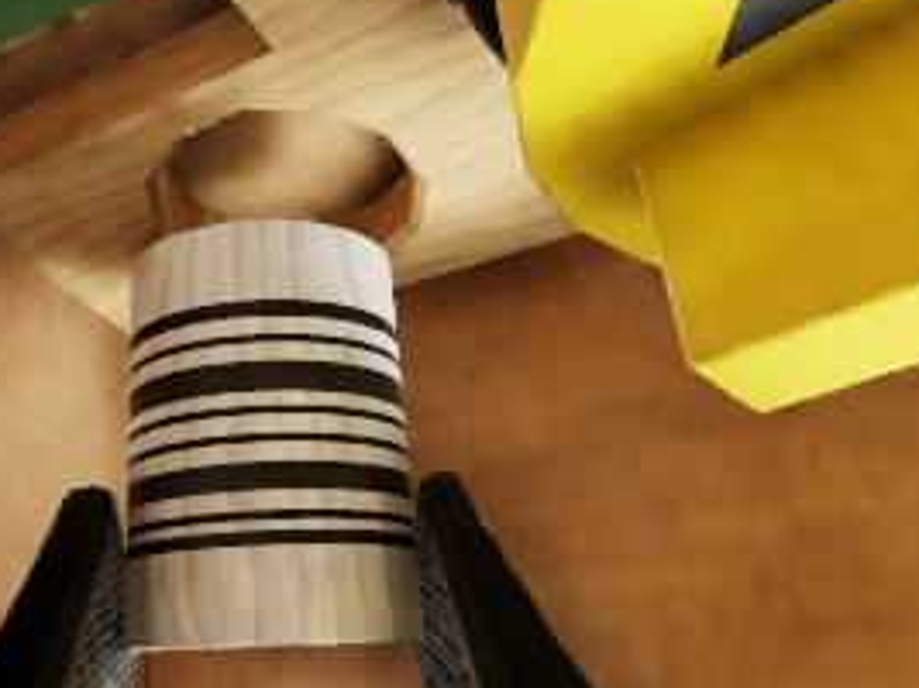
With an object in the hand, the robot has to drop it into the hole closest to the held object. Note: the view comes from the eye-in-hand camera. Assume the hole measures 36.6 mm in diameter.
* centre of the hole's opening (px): (286, 207)
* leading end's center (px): (260, 273)
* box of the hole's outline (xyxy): [152, 112, 421, 282]
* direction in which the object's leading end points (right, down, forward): [-0.04, -0.93, 0.37]
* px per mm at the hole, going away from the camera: 4.4
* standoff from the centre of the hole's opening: 14 mm
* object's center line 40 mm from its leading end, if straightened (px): (248, 576)
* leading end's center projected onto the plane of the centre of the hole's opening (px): (263, 190)

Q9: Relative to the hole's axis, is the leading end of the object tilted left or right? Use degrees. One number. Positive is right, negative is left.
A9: -3.9

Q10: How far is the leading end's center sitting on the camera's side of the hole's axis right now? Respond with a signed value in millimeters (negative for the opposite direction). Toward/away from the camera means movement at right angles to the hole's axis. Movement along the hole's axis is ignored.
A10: +4

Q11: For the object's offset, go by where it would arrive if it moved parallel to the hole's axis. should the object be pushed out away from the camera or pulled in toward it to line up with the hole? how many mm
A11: pushed out away from the camera, 4 mm

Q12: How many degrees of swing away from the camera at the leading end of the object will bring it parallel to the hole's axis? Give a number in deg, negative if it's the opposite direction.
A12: +12.7

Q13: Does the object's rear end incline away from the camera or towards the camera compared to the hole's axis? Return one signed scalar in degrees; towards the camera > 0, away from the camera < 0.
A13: -12.7
